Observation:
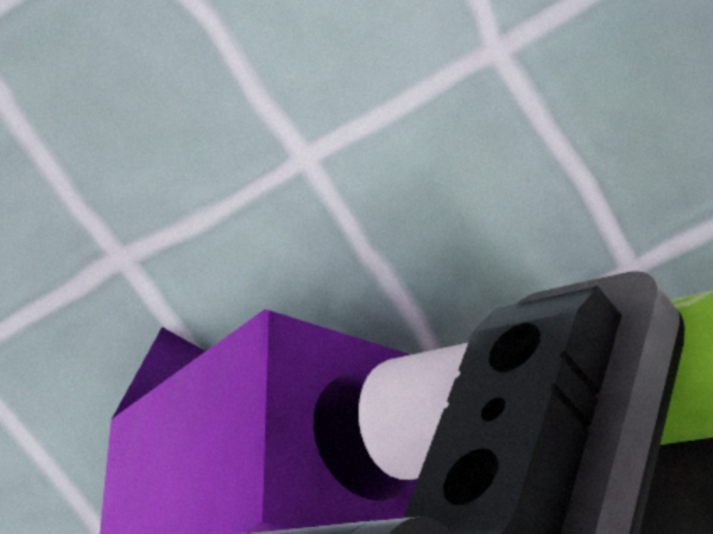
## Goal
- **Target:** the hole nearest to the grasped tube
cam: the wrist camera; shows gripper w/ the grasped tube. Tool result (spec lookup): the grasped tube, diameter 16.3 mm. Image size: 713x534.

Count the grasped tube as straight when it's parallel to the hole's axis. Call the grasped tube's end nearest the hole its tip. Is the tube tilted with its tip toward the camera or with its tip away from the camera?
It's tilted 3° with its tip toward the camera.
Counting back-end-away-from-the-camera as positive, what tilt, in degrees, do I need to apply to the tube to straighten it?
-3 degrees
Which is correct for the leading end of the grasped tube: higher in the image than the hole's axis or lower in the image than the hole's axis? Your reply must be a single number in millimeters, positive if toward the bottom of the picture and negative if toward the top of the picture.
0.0
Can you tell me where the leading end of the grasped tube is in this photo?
(396, 419)
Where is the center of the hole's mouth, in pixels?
(367, 436)
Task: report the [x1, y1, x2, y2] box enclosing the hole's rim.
[313, 374, 419, 500]
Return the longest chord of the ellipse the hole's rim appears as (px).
132
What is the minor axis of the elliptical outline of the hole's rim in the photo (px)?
98
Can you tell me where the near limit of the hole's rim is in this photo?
(323, 461)
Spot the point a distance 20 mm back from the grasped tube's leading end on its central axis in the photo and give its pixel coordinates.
(513, 398)
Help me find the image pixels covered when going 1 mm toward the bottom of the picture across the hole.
7.2
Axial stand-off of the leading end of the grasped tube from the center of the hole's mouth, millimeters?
6.7 mm
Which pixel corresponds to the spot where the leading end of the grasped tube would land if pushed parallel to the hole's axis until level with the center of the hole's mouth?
(367, 435)
